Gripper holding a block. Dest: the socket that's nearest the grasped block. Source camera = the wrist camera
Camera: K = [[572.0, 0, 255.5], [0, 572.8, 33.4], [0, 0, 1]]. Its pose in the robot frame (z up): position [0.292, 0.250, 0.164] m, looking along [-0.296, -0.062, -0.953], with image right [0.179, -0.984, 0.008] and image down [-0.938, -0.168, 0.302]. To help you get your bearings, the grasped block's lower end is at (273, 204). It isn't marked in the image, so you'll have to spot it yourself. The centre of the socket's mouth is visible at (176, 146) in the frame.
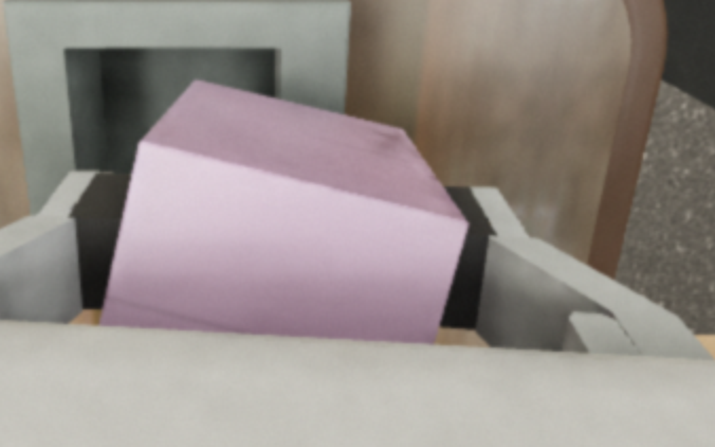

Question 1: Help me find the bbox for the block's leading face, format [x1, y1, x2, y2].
[150, 78, 404, 327]

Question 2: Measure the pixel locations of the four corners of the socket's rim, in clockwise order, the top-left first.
(62, 47), (281, 47), (277, 234), (82, 234)

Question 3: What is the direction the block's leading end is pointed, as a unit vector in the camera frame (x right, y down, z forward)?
[0.06, -0.10, 0.99]

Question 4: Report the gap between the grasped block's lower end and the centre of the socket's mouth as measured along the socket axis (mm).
10 mm

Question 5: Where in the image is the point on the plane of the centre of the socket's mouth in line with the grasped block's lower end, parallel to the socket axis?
(272, 181)

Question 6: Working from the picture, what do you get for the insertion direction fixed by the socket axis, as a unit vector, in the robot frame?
[0.00, 0.00, -1.00]

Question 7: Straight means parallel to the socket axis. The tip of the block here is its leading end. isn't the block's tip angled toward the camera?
no

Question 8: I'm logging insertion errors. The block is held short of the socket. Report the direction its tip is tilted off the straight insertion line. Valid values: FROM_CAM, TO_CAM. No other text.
FROM_CAM

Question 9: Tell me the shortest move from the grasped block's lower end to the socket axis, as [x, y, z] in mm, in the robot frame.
[5.7, 25.0, 0.0]

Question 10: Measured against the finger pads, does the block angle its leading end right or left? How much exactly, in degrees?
0°

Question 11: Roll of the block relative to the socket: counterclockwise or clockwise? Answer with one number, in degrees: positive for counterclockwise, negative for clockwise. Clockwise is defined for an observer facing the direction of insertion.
-13

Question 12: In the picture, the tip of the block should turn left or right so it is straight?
left

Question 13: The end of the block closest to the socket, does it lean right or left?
It leans right.

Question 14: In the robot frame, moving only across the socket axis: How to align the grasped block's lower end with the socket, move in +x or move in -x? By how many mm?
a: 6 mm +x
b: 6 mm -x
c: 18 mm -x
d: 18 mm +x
a

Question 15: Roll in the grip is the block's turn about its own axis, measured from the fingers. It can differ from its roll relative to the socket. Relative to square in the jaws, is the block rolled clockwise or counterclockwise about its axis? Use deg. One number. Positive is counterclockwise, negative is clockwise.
-12

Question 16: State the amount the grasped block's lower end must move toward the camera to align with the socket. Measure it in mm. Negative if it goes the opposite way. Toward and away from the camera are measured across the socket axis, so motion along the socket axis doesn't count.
+8

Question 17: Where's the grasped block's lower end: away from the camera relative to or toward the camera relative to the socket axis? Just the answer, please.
Away

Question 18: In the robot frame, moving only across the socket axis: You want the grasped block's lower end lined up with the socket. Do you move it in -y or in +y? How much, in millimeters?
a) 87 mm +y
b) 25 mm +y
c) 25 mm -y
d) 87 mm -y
b

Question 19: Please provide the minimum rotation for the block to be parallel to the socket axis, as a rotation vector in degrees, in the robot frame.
[6, -11, 0]

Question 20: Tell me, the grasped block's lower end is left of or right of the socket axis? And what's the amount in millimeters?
Right, 24 mm

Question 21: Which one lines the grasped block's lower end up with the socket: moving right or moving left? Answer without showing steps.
Left
